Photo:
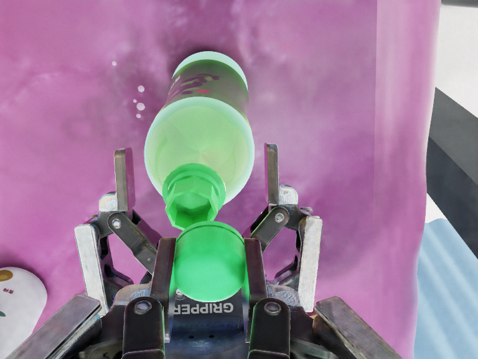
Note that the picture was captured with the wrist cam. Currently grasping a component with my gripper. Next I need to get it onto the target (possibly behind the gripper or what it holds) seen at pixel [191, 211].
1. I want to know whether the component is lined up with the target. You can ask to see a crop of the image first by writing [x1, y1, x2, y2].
[150, 160, 300, 310]
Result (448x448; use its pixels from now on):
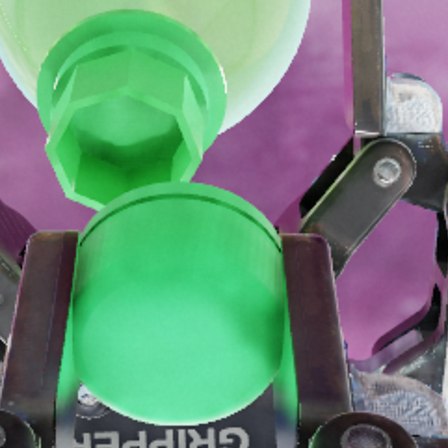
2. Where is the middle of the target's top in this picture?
(123, 154)
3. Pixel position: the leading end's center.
(180, 269)
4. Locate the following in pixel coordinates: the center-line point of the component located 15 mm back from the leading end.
(176, 341)
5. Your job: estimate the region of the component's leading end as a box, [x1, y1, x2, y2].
[74, 180, 287, 351]
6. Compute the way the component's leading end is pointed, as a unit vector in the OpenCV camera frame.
[-0.02, -0.49, 0.87]
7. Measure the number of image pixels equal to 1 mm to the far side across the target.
5.4
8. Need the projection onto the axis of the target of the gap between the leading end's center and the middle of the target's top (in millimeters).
28.7 mm
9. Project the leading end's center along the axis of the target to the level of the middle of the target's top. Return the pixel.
(187, 158)
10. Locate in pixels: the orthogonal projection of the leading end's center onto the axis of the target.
(107, 265)
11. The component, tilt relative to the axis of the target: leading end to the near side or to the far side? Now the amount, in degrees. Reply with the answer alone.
Near side, 1°
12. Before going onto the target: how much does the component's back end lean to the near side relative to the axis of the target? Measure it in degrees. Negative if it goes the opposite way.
-1
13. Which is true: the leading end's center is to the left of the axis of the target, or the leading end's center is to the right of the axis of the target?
Right
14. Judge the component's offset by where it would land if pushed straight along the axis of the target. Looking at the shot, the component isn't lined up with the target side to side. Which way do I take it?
Left
